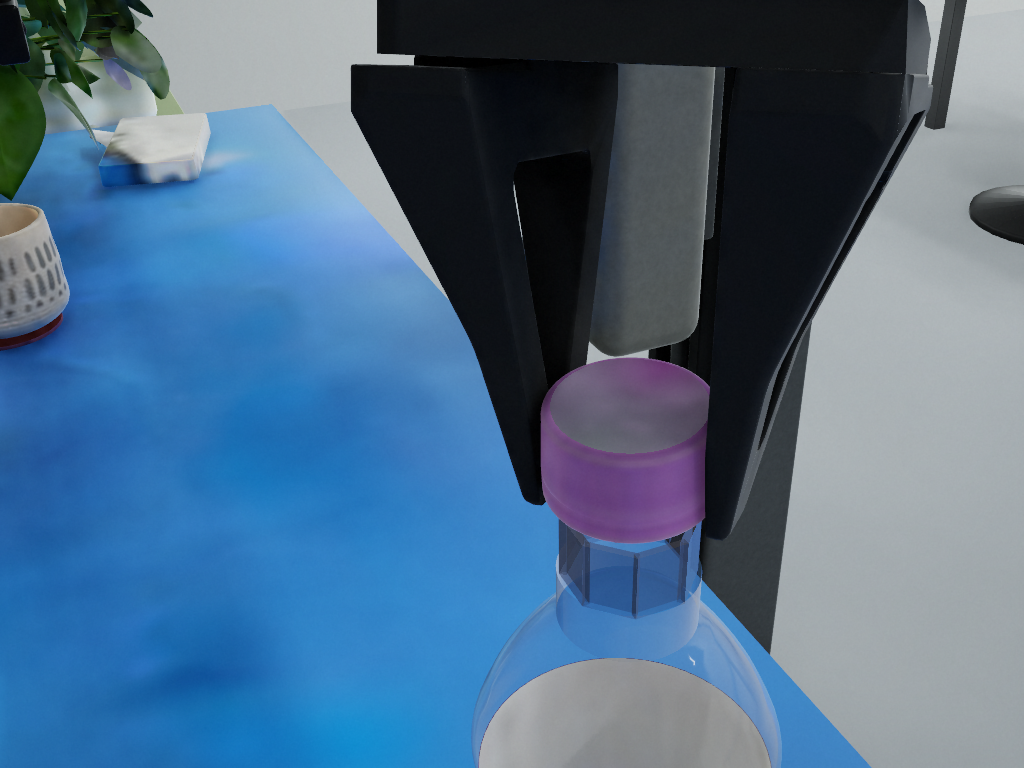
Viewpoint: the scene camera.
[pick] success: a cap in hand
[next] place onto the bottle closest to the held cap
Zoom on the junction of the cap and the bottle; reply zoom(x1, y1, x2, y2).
zoom(510, 340, 780, 610)
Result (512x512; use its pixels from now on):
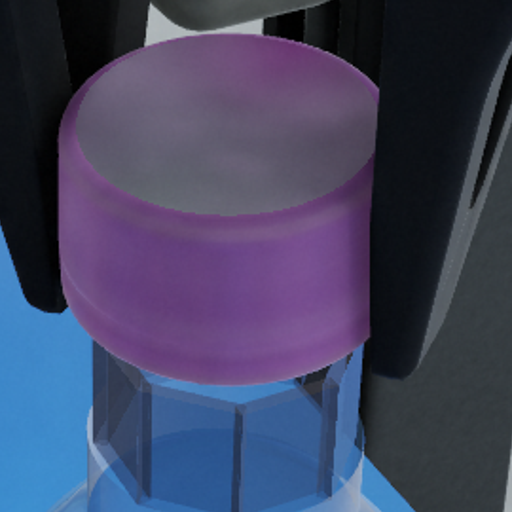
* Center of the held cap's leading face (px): x=228, y=272
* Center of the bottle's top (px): x=228, y=328
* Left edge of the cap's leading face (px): x=61, y=268
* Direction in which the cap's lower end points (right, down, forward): [0.07, 0.82, 0.57]
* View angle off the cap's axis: 49.5°
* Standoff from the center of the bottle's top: 0.0060 m
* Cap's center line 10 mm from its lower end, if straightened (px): x=231, y=178
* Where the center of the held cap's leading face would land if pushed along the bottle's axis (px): x=226, y=325

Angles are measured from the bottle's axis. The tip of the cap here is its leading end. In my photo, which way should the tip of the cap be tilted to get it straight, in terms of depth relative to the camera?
Toward the camera

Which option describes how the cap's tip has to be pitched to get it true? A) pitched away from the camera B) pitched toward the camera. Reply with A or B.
B

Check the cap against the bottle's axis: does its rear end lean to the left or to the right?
Left
